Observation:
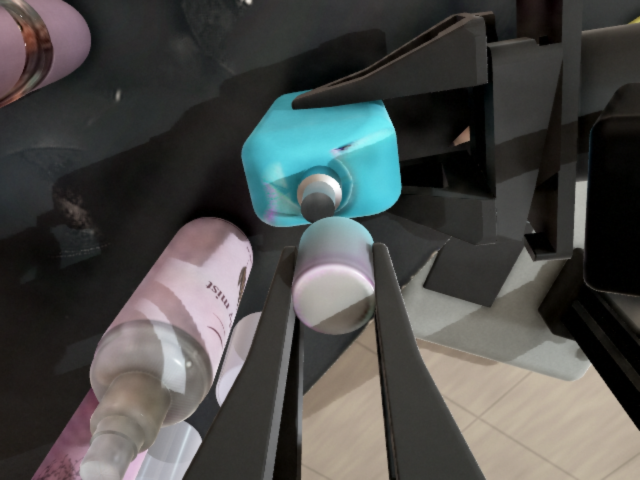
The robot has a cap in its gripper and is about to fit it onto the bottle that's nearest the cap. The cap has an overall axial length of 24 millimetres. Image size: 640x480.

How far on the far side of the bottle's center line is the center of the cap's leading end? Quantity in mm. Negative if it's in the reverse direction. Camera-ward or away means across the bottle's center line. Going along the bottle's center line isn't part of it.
8.6
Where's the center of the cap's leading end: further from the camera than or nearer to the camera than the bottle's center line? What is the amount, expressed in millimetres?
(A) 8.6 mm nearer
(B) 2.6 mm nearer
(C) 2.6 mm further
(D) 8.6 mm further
D
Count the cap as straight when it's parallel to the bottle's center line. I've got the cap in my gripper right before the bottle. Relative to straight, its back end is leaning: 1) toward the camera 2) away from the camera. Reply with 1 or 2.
2
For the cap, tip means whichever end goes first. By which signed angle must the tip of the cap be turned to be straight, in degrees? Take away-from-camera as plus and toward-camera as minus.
+5°
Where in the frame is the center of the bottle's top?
[317, 208]
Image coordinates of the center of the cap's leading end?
[336, 250]
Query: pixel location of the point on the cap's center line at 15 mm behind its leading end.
[334, 280]
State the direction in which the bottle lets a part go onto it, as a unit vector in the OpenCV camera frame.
[0.04, -0.42, 0.91]
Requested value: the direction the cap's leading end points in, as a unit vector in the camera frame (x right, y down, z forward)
[0.06, -0.50, 0.87]
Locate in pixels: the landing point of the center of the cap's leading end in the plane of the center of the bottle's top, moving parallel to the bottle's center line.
[336, 236]
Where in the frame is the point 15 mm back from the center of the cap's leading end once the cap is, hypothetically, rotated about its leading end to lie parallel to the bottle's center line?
[336, 276]
